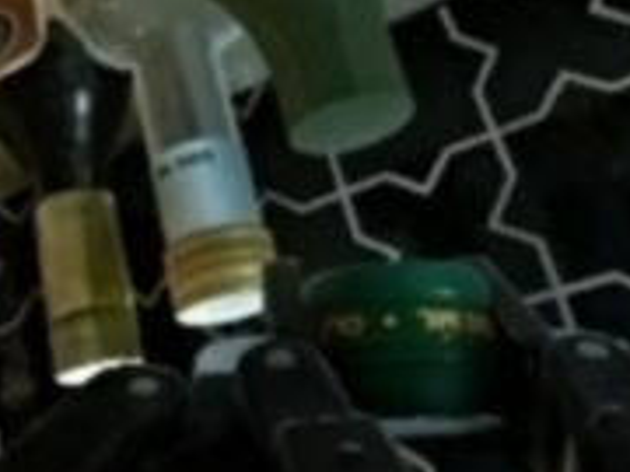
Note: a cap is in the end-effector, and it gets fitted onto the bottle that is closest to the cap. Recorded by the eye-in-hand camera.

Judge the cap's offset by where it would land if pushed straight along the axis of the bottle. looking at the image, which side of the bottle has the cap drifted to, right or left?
left
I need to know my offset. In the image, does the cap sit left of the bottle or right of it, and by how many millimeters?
Left of it, 2.0 mm
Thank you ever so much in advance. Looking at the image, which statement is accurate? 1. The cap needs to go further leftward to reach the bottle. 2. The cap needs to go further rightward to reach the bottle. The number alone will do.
2
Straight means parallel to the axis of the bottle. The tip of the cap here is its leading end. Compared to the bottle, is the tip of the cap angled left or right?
Right.
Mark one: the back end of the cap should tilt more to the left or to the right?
right
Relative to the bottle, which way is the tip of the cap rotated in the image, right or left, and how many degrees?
Right, 11 degrees
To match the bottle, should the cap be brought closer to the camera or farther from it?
Farther
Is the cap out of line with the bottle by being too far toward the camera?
Yes
